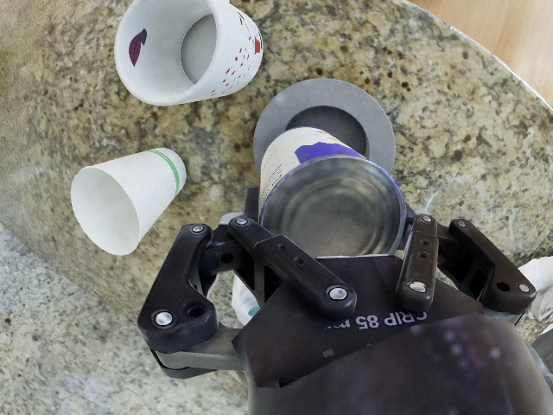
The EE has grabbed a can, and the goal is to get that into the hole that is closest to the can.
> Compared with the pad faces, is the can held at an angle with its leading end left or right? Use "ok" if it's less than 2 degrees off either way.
ok
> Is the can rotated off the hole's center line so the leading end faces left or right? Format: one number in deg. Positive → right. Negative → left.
-12.7
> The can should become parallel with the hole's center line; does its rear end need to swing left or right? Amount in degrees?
Left, 12.7 degrees
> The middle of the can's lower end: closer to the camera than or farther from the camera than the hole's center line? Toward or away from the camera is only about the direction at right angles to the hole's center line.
Farther
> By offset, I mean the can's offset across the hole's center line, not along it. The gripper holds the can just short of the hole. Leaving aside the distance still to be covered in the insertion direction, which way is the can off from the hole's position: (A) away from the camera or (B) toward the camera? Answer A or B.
A
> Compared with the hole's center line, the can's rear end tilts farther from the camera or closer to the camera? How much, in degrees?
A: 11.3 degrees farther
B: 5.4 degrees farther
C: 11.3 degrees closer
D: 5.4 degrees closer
D
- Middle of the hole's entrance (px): [323, 151]
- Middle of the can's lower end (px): [304, 170]
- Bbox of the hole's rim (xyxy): [278, 105, 369, 194]
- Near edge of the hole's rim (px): [334, 106]
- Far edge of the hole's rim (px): [313, 192]
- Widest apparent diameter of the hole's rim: 91 px
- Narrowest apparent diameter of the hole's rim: 88 px
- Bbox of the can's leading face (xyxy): [260, 126, 347, 211]
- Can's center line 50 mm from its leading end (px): [314, 189]
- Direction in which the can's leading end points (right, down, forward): [-0.04, -0.39, 0.92]
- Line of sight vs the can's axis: 17.3 degrees
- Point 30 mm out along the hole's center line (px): [322, 161]
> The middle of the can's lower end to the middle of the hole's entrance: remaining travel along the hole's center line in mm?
Unclear from nearly end-on: about 8 to 34 mm. A side view would help.
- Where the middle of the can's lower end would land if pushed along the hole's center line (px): [306, 166]
